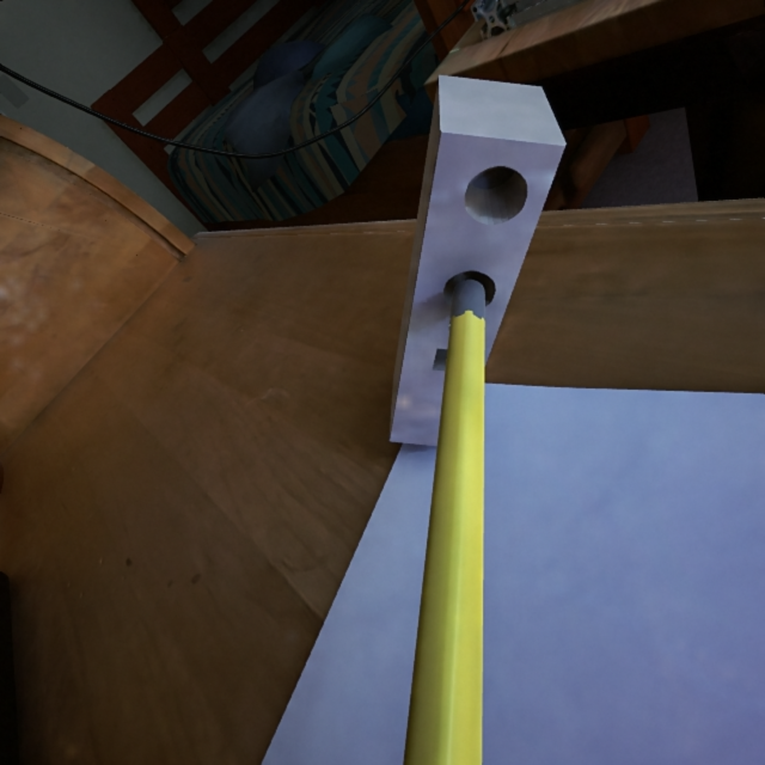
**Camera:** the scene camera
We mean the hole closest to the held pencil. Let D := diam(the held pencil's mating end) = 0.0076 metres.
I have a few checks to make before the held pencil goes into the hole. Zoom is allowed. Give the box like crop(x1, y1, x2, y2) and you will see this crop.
crop(390, 210, 580, 400)
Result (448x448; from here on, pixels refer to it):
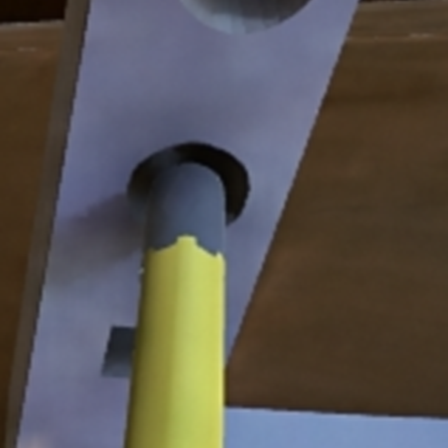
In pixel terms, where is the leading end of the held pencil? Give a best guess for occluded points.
[186, 193]
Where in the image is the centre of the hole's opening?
[187, 193]
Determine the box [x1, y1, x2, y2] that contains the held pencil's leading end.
[149, 159, 224, 225]
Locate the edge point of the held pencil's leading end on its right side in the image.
[224, 189]
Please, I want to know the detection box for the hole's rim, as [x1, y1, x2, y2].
[126, 142, 249, 239]
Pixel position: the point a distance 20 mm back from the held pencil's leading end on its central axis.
[180, 310]
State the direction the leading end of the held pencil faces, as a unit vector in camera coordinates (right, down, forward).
[0.17, -0.64, 0.75]
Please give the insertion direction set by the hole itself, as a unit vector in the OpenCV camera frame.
[0.07, -0.76, 0.65]
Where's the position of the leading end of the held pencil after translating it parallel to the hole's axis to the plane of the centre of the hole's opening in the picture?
[186, 189]
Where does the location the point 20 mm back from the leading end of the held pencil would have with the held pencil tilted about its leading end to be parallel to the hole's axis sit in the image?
[198, 340]
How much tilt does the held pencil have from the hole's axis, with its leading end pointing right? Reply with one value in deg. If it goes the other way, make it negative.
4
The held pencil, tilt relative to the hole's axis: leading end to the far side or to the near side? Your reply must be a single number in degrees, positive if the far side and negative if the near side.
10
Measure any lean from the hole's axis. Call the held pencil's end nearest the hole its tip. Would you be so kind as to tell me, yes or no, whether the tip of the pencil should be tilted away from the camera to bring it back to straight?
No
